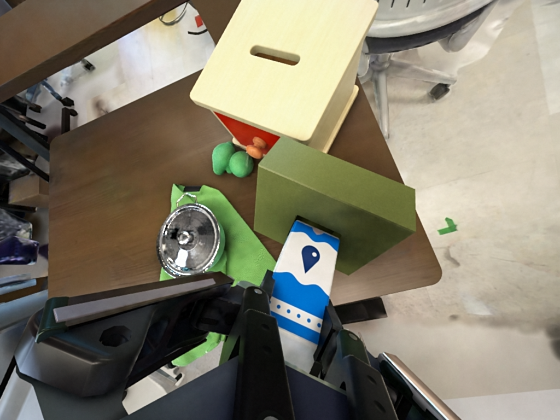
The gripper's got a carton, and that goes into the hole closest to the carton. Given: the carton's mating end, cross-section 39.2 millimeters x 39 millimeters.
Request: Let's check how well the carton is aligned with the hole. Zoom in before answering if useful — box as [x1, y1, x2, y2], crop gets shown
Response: [210, 190, 380, 360]
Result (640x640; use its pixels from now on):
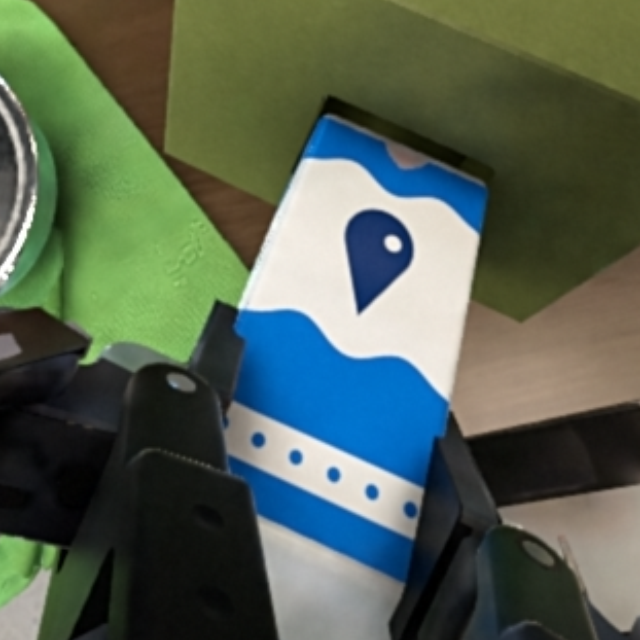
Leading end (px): (377, 184)
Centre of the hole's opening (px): (382, 173)
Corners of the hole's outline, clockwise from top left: (322, 90), (499, 170), (433, 243), (289, 175)
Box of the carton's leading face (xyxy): [287, 106, 487, 250]
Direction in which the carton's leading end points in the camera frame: [0.35, -0.69, 0.64]
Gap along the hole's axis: 2.2 mm
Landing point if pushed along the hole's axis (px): (380, 176)
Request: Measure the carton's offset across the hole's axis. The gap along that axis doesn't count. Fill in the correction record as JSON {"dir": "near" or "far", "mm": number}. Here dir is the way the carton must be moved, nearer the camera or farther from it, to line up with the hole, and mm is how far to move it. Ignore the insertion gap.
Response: {"dir": "near", "mm": 1.8}
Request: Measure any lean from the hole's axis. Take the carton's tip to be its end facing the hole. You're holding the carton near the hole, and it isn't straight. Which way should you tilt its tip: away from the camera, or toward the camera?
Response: toward
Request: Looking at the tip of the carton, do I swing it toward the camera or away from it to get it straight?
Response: Toward
